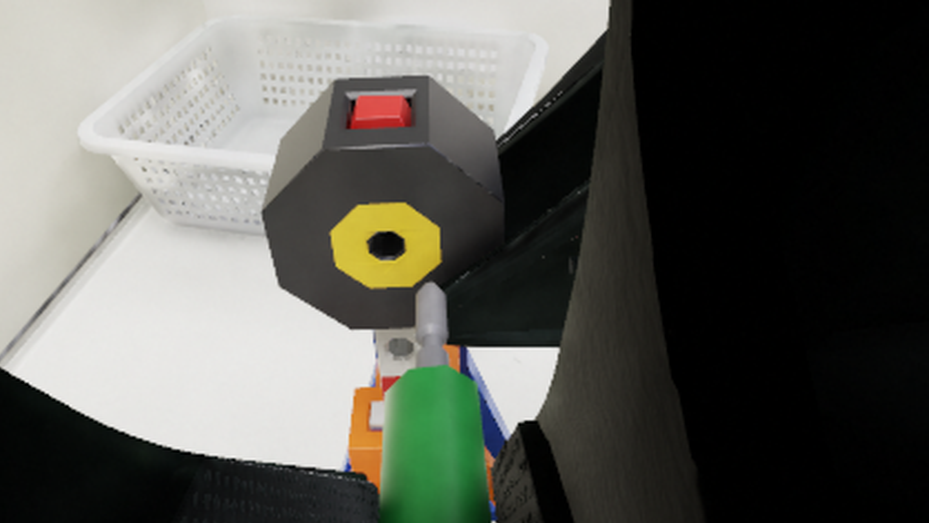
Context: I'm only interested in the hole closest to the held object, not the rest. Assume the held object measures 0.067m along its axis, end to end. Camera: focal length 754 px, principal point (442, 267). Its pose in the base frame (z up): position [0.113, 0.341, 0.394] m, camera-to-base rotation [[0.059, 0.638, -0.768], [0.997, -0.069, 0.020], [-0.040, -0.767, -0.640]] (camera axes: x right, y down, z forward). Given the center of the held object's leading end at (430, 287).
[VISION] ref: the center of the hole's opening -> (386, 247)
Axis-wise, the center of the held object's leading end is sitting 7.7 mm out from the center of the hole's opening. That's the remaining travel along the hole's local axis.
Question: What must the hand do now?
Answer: Swing the held object's rear end 8.6° away from the camera, pivoting on its leading end. Shift the held object 0.009 m left and 0.004 m toward the camera. Then slide it straight in.
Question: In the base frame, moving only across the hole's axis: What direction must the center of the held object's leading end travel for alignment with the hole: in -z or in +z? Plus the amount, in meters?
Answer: +z, 0.005 m
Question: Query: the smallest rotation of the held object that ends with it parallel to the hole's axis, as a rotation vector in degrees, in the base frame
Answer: [0, 9, -1]
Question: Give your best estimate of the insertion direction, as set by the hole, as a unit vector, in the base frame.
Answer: [-1.00, 0.03, 0.02]
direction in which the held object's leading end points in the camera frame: [-0.03, -0.53, 0.85]
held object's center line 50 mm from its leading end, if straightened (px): (434, 511)
